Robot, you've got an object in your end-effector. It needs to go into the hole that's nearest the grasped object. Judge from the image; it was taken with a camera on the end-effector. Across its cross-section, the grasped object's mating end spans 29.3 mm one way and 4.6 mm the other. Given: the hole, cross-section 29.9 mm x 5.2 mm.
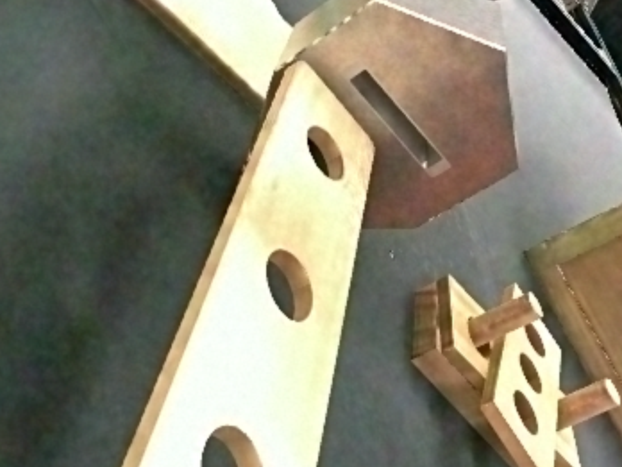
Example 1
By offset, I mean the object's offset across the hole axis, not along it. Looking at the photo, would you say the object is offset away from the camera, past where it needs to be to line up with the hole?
No

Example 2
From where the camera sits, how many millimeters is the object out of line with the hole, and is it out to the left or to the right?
15.8 mm, to the left

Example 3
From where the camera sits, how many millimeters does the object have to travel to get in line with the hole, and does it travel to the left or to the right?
15.8 mm, to the right

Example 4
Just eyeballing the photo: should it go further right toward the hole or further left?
It should go further right.

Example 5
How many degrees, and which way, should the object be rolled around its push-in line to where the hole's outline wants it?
2° counterclockwise.

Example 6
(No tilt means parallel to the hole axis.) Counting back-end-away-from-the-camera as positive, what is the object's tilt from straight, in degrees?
3 degrees

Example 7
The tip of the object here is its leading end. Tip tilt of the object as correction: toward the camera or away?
As correction, the tip should be tilted 3° away from the camera.
